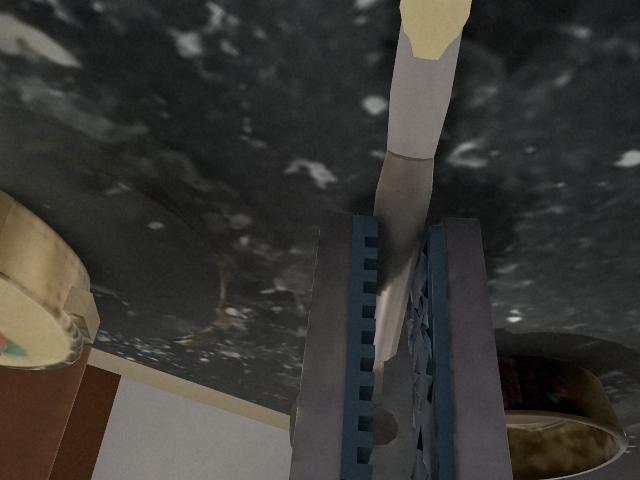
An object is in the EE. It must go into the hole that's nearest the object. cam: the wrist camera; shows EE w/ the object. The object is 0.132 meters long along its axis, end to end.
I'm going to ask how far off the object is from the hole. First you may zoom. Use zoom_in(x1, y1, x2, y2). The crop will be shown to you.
zoom_in(290, 300, 460, 470)
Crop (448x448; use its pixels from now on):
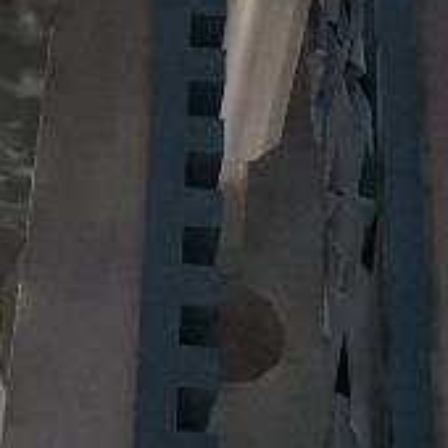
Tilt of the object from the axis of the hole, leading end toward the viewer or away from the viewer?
toward
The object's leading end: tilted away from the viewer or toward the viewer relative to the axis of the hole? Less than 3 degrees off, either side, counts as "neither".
toward
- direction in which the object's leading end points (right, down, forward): [-0.01, 0.64, 0.76]
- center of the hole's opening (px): [230, 332]
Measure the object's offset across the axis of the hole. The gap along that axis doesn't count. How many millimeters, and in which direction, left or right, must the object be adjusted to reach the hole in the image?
4.1 mm, right
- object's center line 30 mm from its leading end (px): [239, 75]
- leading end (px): [212, 237]
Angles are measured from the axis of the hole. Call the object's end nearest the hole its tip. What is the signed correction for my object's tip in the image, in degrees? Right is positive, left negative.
-2°
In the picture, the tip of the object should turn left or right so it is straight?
left
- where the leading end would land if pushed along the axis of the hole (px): [209, 250]
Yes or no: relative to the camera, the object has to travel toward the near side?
Yes
